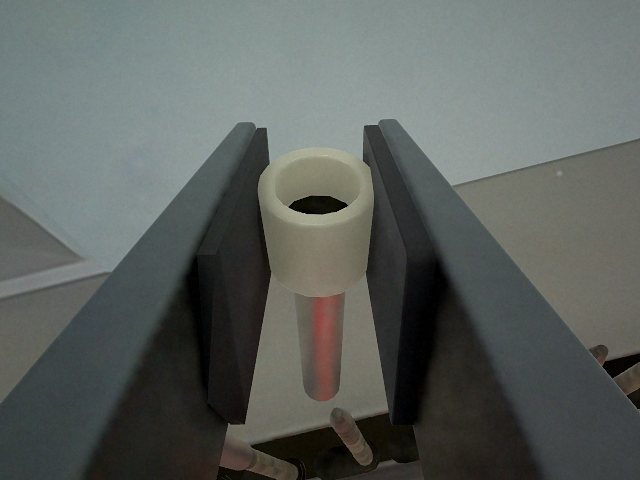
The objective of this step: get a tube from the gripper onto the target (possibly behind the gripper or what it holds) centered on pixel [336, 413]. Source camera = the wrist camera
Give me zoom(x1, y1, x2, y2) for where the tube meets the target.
zoom(280, 320, 380, 420)
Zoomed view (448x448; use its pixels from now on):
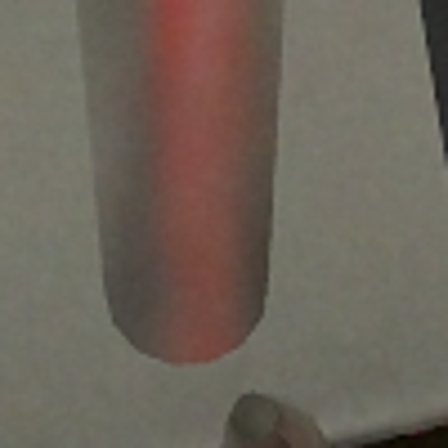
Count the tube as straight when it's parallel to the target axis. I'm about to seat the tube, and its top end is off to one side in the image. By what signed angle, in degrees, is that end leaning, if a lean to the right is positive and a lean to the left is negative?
8°
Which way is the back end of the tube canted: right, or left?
It's canted right.
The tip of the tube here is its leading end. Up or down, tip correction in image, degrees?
Up 9°
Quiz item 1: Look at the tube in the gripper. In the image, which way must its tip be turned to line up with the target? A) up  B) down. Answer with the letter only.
A
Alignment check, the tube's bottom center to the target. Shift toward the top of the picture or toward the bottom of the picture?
Down
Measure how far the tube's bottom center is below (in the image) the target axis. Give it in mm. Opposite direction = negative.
-4
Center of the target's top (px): [252, 417]
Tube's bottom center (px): [186, 284]
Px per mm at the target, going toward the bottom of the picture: 12.5
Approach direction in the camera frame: [0.16, 0.54, 0.83]
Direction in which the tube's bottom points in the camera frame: [0.01, 0.67, 0.74]
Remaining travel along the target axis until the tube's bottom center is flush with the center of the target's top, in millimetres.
Can't tell exactly when looking along the axis: roughly 16 to 35 mm. A look from the side would help.
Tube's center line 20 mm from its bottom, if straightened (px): [137, 205]
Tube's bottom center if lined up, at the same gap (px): [203, 341]
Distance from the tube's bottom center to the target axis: 4 mm
